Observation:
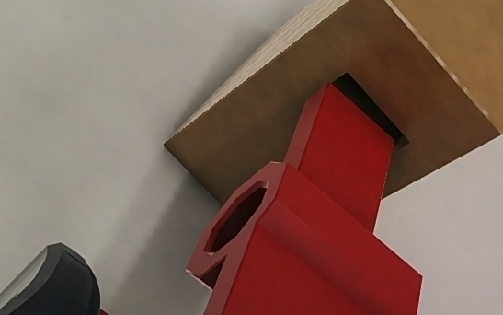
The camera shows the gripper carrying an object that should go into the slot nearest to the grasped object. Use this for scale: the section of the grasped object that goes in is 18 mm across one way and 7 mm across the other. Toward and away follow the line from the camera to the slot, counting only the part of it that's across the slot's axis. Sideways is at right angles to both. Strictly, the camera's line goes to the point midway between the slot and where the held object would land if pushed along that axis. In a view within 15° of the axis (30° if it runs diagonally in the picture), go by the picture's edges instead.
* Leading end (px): [350, 120]
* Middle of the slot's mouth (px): [367, 115]
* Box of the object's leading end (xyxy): [305, 80, 395, 158]
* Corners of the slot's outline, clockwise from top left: [323, 88], [347, 71], [410, 142], [385, 157]
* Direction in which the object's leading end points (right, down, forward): [0.12, -0.56, 0.82]
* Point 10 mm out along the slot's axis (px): [344, 144]
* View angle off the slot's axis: 45°
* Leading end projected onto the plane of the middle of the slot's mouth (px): [358, 110]
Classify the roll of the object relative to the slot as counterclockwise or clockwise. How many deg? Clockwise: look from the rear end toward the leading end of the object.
Counterclockwise, 1°
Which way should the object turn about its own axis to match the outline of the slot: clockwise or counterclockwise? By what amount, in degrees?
Clockwise, 1°
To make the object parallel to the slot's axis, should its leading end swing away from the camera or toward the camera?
Toward
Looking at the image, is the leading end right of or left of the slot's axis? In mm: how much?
Left, 1.9 mm
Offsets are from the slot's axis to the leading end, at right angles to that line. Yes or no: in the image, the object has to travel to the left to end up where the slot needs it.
No
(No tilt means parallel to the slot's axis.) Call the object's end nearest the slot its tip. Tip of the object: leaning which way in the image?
Left
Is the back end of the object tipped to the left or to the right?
right
